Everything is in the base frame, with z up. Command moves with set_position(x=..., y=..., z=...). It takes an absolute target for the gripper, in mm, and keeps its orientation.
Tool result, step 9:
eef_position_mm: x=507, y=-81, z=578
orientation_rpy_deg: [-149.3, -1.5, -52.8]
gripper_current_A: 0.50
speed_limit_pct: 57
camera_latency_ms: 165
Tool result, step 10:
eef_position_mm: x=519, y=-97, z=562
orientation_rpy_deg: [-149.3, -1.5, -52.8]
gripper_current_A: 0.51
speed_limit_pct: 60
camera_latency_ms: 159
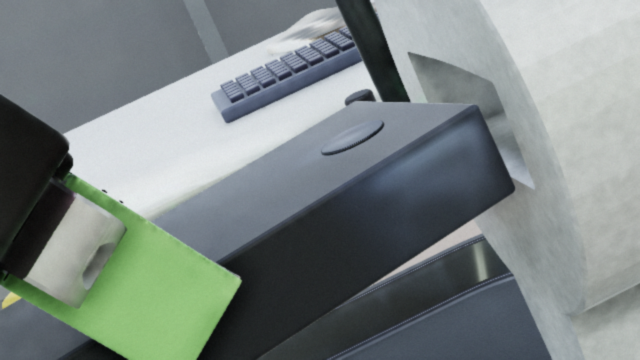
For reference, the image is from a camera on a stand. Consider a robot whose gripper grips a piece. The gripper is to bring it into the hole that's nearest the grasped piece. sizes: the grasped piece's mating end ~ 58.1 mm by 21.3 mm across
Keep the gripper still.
set_position(x=519, y=-97, z=562)
